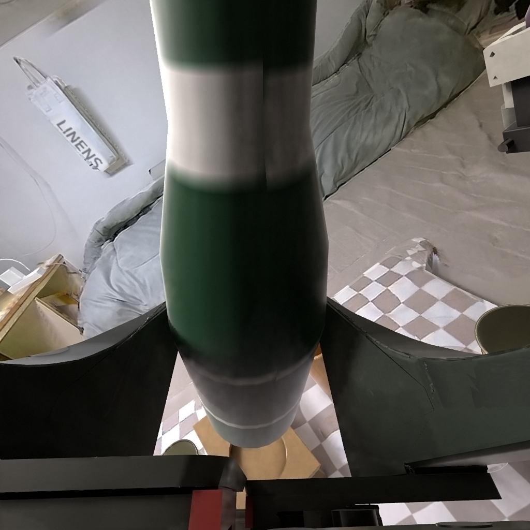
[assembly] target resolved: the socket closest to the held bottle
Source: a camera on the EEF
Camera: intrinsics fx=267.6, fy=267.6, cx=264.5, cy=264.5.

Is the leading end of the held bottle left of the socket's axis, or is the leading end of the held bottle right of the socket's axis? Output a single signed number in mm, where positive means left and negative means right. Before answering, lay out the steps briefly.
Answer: Leading end at [252, 393], socket at [257, 451]
Gap along the axis ≈ 184.2 mm
Pushed straight in, it lands at [258, 455]
Its miss has a component of 1.1 px right
Scale that way ≈ 0.8 px/mm
Offset = 1.1 / 0.8 = 1.4 mm
Answer: -1.4
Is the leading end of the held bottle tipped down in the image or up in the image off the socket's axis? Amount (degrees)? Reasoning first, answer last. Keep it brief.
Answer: Leading end at [252, 393]
50 mm back along its center line: [251, 365]
If it were straight, that would be at [248, 361]
The difference has a component of 3.9 px down in the image
At about 1.46 px/mm, that's 3.9 / 1.46 = 2.7 mm
Its rear end leans asin(2.7 / 50) = 3° that way, so its leading end points up in the image
Answer: Up, 3°
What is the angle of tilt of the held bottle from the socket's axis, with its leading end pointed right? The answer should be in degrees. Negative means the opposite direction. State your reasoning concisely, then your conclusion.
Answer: Leading end at [252, 393]
50 mm back along its center line: [251, 365]
If it were straight, that would be at [248, 361]
The difference has a component of 2.3 px right
At about 1.54 px/mm, that's 2.3 / 1.54 = 1.5 mm
Its rear end leans asin(1.5 / 50) = 2° that way, so its leading end points left
Answer: -2
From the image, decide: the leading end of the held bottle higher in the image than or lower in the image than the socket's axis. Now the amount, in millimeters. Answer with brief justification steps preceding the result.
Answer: Leading end at [252, 393], socket at [257, 451]
Gap along the axis ≈ 184.2 mm
Pushed straight in, it lands at [258, 455]
Its miss has a component of 4.1 px down in the image
Scale that way ≈ 0.96 px/mm
Offset = 4.1 / 0.96 = 4.3 mm
Answer: Lower, 4.3 mm
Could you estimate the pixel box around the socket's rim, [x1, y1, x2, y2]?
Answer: [228, 419, 286, 488]
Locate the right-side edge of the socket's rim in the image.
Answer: [286, 451]
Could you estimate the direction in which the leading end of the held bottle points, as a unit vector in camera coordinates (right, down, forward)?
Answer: [-0.02, 0.70, 0.71]
